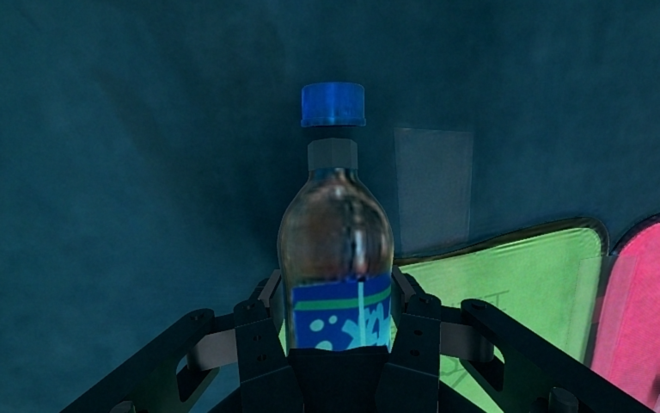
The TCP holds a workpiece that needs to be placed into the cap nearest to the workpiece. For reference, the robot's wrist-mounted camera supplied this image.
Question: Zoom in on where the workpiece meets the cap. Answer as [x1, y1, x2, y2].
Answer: [220, 40, 440, 260]
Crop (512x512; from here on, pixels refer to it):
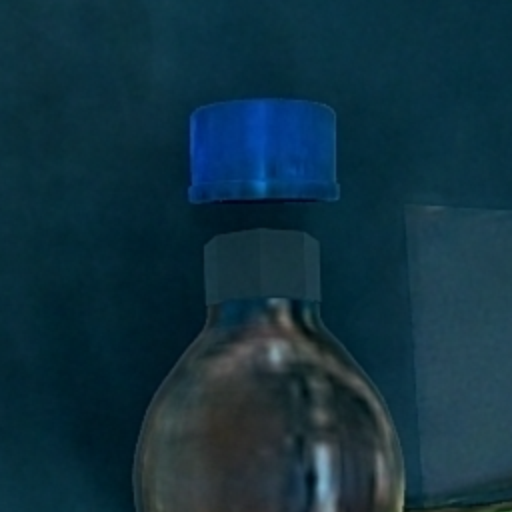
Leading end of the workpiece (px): (261, 243)
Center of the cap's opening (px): (263, 201)
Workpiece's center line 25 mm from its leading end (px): (264, 354)
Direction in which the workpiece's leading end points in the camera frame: [-0.03, -1.00, 0.00]
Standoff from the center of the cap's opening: 8.9 mm
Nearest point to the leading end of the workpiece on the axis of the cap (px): (264, 244)
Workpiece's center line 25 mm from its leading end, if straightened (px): (263, 352)
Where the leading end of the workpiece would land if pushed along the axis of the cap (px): (260, 202)
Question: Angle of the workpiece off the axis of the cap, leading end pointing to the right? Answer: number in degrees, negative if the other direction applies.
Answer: -1
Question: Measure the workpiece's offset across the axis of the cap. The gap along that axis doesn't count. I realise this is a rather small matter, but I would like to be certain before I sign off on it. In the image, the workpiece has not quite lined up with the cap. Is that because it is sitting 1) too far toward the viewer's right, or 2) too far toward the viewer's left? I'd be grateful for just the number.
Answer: 2
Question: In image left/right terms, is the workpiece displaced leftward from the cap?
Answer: Yes
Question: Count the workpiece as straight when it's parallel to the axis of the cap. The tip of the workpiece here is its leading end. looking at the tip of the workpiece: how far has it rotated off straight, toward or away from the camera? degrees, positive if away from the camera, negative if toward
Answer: +15°
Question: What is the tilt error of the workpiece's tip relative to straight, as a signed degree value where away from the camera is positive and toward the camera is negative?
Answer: +15°
